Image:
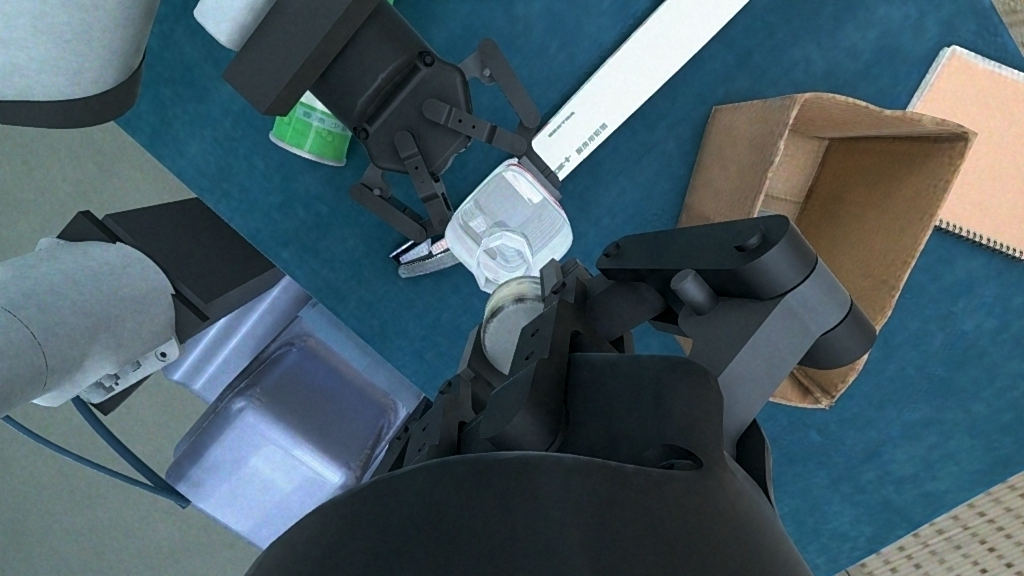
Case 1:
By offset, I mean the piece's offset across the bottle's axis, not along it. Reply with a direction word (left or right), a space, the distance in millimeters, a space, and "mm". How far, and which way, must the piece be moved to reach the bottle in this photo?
left 11.1 mm
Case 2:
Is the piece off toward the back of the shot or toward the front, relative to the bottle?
Toward the back
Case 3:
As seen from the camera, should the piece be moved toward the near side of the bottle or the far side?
near
